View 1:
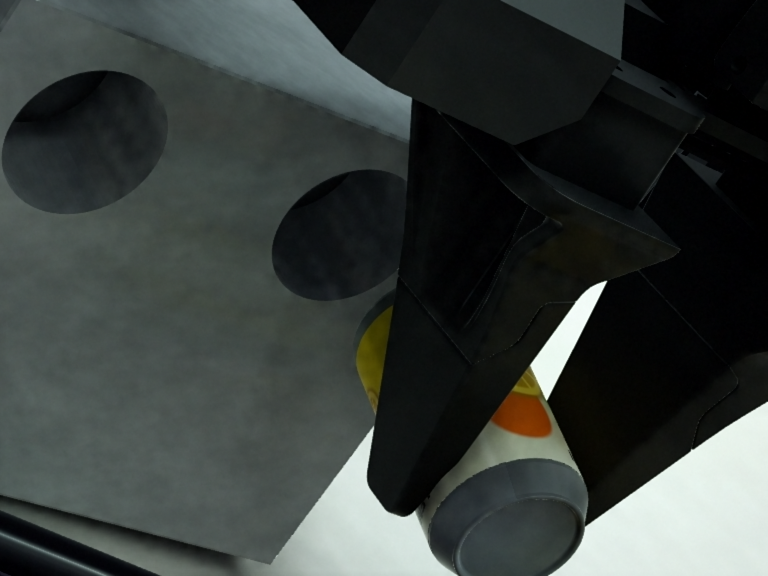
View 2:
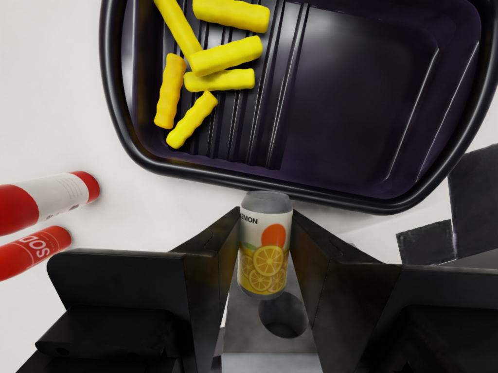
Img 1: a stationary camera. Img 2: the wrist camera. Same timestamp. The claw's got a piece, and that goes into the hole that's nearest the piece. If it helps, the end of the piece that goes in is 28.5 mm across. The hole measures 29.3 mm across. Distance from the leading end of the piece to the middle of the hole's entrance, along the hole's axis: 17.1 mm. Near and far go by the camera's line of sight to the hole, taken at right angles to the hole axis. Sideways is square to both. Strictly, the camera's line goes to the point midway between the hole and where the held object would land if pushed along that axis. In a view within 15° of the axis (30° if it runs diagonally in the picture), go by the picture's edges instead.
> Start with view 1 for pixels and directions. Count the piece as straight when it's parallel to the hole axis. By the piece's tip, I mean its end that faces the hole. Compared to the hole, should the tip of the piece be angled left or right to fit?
Left.
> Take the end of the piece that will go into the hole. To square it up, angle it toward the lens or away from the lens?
Away from the lens
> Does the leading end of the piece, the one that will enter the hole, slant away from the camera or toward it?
toward
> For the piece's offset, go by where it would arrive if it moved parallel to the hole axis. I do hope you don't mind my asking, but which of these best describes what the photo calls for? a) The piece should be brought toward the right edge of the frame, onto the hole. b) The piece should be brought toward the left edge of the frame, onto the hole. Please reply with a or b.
b
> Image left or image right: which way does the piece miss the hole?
Image right
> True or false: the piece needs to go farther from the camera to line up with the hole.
False
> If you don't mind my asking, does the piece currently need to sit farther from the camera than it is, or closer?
closer
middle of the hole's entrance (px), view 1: [347, 236]
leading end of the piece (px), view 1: [425, 328]
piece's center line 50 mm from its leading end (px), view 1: [513, 533]
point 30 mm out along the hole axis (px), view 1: [410, 339]
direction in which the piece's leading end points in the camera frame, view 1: [-0.28, -0.68, 0.68]
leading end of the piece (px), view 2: [261, 282]
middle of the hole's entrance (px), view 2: [282, 311]
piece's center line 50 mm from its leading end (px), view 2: [266, 199]
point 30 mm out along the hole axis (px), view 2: [286, 268]
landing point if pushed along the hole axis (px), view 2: [260, 305]
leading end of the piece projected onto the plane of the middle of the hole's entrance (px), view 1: [390, 271]
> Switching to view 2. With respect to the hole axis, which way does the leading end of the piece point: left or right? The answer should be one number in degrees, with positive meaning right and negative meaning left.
0
